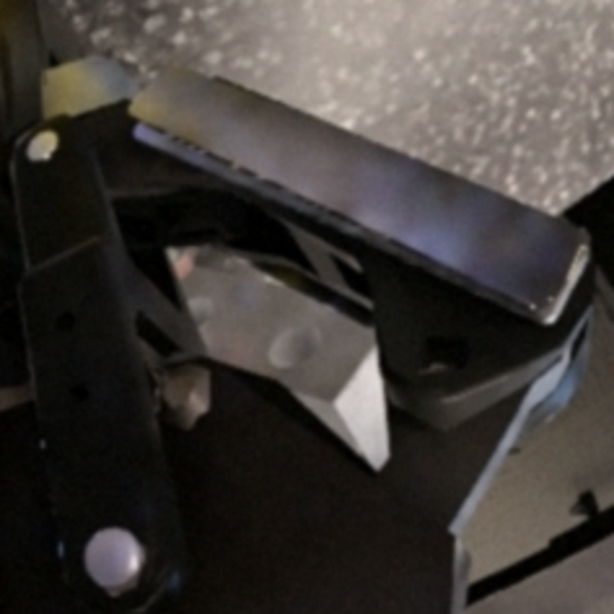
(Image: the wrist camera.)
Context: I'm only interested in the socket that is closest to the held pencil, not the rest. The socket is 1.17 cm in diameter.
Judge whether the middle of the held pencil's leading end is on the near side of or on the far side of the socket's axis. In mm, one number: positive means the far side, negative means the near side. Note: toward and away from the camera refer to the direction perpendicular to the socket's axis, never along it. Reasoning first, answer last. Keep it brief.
Leading end at [180, 268], socket at [190, 315]
Gap along the axis ≈ 13.8 mm
Pushed straight in, it lands at [210, 310]
Its miss has a component of 7.3 px to the near side
Scale that way ≈ 2.42 px/mm
Offset = 7.3 / 2.42 = 3.0 mm
So: -3.0

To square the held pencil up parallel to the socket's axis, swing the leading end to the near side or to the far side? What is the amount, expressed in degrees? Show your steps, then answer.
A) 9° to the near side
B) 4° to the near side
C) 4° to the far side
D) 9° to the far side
If it were straight, the held pencil would be seen about 59° from end-on
It's seen about 50° from end-on
Its tail end leans 59 - 50 = 9° to the near side, so its leading end points to the far side
So: A

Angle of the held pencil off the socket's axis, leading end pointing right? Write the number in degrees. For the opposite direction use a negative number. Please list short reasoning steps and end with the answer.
Leading end at [180, 268]
10 mm back along its center line: [160, 240]
If it were straight, that would be at [158, 236]
The difference has a component of 0.0 px left
At about 4.63 px/mm, that's 0.0 / 4.63 = 0.0 mm
Its tail end leans asin(0.0 / 10) = 0° that way
So: 0
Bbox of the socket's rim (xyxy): [168, 296, 212, 334]
